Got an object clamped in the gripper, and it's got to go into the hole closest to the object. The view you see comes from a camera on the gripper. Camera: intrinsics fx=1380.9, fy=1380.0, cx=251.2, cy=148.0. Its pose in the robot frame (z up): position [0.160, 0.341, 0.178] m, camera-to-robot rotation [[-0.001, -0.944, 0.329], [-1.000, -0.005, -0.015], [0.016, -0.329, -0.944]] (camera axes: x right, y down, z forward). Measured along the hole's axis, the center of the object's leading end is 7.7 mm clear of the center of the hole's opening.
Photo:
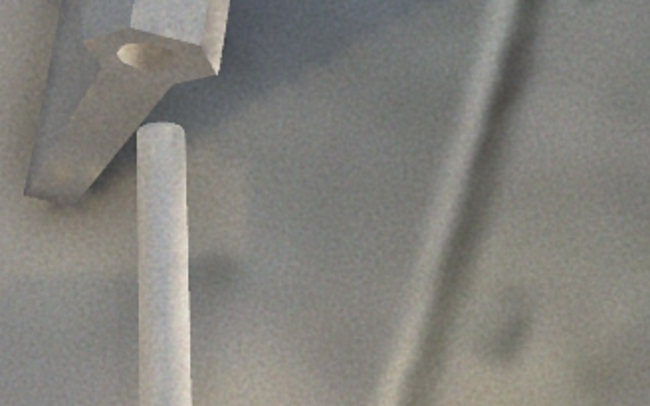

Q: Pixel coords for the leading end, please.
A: (160, 128)

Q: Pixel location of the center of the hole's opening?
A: (150, 57)

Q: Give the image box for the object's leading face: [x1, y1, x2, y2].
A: [136, 119, 184, 137]

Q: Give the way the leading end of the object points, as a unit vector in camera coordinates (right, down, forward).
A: [-0.04, -0.94, 0.34]

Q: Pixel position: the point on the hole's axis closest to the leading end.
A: (137, 133)

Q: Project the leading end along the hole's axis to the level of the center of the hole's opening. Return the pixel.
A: (173, 51)

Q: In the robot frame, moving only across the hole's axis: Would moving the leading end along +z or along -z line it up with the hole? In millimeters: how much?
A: -z, 2 mm

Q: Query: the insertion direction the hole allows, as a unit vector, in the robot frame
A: [0.99, -0.14, 0.00]

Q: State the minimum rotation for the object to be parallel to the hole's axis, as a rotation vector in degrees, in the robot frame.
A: [0, -1, -10]

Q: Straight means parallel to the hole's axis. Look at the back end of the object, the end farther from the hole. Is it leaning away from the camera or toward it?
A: Toward it

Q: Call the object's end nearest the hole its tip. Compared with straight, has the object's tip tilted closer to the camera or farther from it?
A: Farther from the camera.

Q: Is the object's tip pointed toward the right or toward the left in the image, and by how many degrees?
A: Toward the left, 10°

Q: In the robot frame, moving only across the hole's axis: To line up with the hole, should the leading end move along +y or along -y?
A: +y

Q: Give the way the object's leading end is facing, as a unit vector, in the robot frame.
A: [1.00, 0.04, -0.01]

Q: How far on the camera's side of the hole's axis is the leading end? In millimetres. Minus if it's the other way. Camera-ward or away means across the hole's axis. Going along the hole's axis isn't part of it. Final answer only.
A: 3
